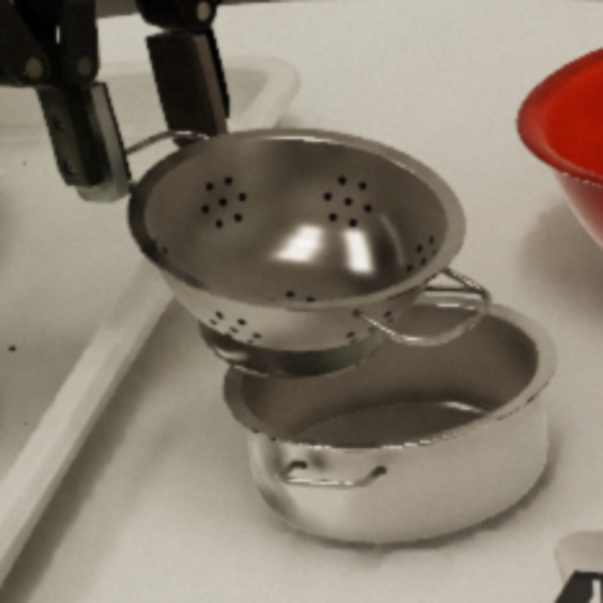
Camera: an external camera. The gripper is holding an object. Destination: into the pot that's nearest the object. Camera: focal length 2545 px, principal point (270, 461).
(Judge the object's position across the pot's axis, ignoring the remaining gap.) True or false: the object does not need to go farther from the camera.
True

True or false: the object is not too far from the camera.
False

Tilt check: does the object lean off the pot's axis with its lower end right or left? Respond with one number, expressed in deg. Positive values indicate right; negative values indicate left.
-9

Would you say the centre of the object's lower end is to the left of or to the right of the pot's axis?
Left

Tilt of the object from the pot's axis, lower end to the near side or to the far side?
Far side

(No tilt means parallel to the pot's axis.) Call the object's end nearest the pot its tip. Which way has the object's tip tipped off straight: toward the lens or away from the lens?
Away from the lens, by 10°.
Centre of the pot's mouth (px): (388, 367)
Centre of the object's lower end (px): (290, 325)
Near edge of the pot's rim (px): (400, 438)
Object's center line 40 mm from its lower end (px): (297, 214)
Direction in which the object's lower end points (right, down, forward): [-0.04, 0.79, 0.61]
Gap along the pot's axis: 7.4 mm
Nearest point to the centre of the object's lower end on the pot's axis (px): (385, 345)
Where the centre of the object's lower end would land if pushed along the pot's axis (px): (293, 347)
